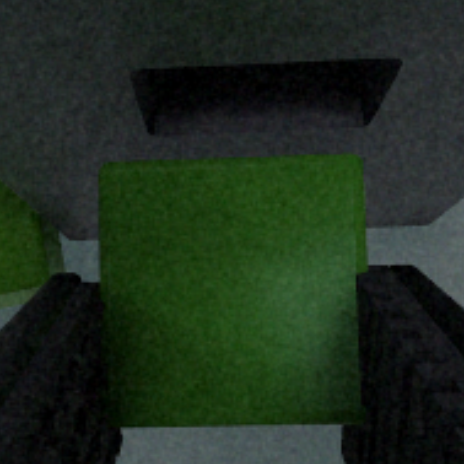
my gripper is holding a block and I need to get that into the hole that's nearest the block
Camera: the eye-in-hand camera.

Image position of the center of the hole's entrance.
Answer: [262, 101]

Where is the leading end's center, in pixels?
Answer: [231, 172]

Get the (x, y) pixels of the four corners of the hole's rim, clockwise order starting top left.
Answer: [126, 69], [406, 57], [368, 127], [149, 136]

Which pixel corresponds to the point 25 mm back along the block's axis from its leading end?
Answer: [236, 382]

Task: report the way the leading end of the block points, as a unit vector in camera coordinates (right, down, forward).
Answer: [-0.02, -1.00, 0.07]

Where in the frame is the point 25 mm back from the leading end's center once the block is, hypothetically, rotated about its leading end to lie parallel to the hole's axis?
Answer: [240, 383]

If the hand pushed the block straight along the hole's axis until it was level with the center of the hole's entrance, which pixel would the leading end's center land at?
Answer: [228, 109]

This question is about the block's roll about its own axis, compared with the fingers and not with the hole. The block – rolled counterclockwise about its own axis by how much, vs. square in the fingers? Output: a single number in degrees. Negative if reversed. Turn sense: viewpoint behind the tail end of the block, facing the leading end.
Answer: 2

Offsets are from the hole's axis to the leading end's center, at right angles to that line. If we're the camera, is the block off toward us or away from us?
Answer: away from us

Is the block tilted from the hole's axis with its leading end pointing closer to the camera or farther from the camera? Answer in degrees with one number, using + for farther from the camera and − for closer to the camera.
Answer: -6

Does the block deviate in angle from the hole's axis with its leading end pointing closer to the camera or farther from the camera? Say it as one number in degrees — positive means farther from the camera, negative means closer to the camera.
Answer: -6
